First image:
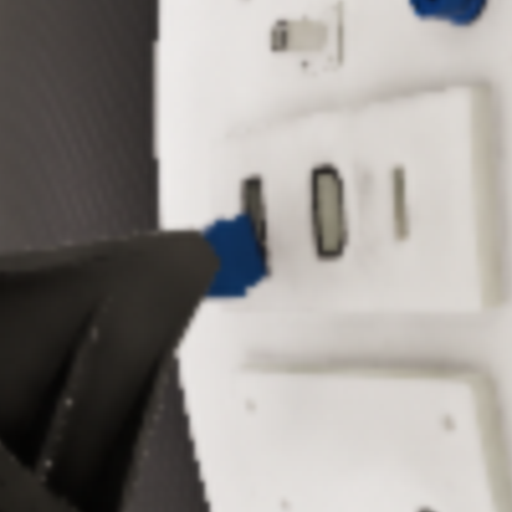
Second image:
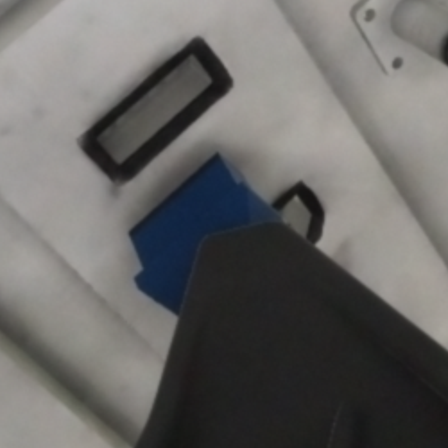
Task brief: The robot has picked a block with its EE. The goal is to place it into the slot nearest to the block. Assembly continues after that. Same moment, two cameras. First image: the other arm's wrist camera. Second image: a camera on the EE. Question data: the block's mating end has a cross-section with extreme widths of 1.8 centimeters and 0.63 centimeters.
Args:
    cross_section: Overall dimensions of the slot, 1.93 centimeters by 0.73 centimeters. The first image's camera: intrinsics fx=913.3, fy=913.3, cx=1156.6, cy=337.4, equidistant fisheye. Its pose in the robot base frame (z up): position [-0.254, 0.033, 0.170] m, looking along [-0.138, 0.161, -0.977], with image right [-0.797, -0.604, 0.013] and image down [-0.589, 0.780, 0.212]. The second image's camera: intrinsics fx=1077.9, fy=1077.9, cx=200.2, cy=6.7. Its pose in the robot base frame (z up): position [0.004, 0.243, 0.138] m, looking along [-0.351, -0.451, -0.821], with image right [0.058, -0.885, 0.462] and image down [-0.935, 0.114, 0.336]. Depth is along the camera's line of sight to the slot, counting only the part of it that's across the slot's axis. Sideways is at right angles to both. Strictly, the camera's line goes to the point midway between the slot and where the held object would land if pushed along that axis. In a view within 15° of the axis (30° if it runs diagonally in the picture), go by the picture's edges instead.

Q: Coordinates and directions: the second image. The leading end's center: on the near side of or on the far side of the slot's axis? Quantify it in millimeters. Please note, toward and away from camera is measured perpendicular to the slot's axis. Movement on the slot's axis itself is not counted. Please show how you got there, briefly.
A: The second image: leading end at (185, 202), slot at (156, 110)
The first image: leading end at (255, 245), slot at (253, 221)
Let g be the gap along the axis, d the offset away from the second image's camera, and s the offset to the right in the second image
s ≈ -6.5 mm
In the second image it looks 12.6 mm out along the axis: 0.6 g + 0.8 d + 0.03 s = 12.6
In the first image it looks 0.2 mm out along the axis: 0.83 g - 0.56 d + 0.03 s = 0.2
Solving: g = 7.5 mm, d = 10.4 mm
Answer: Far side, 10.4 mm
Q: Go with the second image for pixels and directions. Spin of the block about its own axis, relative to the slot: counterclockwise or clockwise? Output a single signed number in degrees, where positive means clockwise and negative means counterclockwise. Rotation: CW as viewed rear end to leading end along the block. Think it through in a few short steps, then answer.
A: Across its leading end, its midline runs from (141, 242) to (230, 162)
Matched to the slot, that would run from (135, 237) to (234, 167)
So it's rolled about 9° counterclockwise
Answer: -9
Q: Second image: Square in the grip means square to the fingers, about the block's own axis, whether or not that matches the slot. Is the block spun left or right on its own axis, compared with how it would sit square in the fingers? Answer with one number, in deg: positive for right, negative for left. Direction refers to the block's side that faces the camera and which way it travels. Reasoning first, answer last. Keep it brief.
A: Across its leading end, its midline runs from (141, 242) to (230, 162)
Square in the fingers, that would run from (136, 238) to (234, 167)
So it's rolled about 8° left
Answer: -8
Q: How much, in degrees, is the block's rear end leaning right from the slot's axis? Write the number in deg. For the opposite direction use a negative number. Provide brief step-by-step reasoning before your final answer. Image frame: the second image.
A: Leading end at (185, 202)
10 mm back along its center line: (206, 245)
If it were straight, that would be at (217, 237)
The difference has a component of 13.0 px left
At about 7.18 px/mm, that's 13.0 / 7.18 = 1.8 mm
Its rear end leans asin(1.8 / 10) = 10° that way, so its leading end points right
Answer: -10
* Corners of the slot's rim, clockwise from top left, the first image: (244, 187), (258, 184), (263, 257), (250, 258)
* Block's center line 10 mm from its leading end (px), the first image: (228, 258)
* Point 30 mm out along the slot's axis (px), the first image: (170, 237)
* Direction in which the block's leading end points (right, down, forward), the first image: [0.00, -0.39, 0.92]
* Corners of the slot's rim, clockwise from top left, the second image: (94, 138), (192, 52), (215, 84), (120, 168)
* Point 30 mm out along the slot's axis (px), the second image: (258, 208)
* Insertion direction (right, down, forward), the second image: [-0.46, -0.34, 0.82]
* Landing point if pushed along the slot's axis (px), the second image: (163, 179)
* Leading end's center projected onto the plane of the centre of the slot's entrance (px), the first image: (275, 241)
